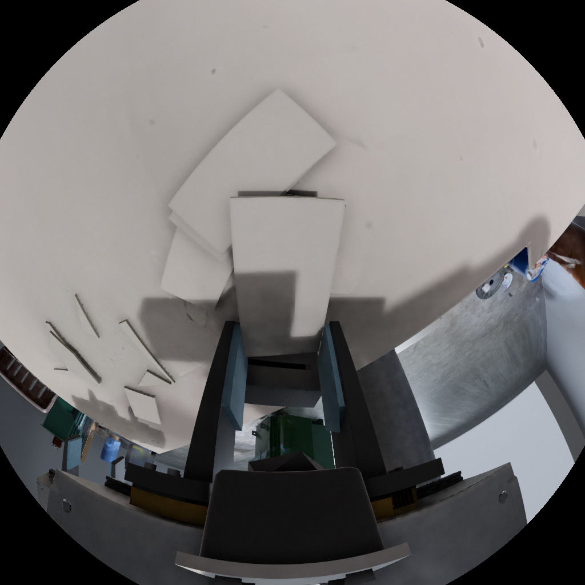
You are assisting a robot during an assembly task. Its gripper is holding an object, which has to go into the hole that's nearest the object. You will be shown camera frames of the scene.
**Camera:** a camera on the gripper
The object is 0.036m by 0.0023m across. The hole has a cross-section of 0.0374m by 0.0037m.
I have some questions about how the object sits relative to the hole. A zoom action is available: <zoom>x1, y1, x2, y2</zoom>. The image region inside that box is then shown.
<zoom>140, 140, 440, 440</zoom>
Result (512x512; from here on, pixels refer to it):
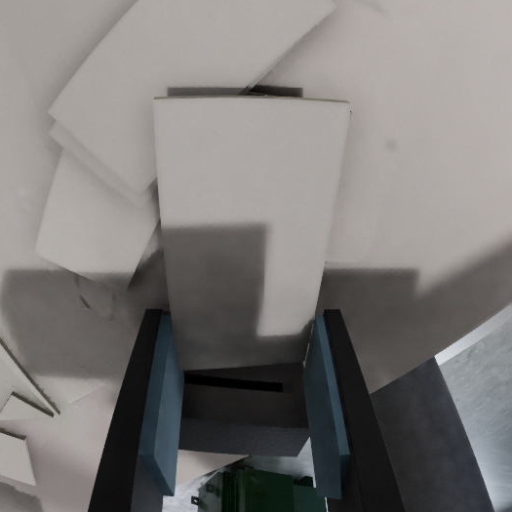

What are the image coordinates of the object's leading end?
(242, 363)

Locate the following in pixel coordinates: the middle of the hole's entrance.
(225, 382)

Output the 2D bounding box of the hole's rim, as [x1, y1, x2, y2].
[166, 371, 283, 392]

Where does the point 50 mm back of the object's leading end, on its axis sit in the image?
(249, 204)

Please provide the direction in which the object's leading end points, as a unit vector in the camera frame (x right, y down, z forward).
[-0.06, 0.81, 0.58]

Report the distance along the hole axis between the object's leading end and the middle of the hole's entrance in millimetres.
15.5 mm

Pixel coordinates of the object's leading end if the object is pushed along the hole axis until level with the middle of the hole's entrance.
(233, 394)

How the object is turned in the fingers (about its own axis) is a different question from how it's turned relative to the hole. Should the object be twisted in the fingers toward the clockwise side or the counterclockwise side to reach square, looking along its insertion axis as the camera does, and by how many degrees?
the clockwise side, 6 degrees

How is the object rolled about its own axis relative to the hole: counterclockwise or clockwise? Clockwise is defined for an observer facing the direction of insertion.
Counterclockwise

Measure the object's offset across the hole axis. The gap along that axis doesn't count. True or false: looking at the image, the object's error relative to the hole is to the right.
True

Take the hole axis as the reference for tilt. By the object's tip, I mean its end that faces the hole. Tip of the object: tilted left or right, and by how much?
Right by 8°

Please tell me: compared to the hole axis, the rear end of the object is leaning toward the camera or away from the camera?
Toward

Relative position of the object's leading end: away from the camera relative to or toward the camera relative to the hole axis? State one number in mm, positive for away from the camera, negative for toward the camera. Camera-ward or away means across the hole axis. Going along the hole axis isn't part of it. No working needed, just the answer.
-3.9

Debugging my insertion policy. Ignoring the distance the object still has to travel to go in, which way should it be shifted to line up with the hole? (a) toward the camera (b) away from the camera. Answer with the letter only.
b

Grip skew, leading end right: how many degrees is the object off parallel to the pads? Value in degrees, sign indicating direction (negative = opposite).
-1
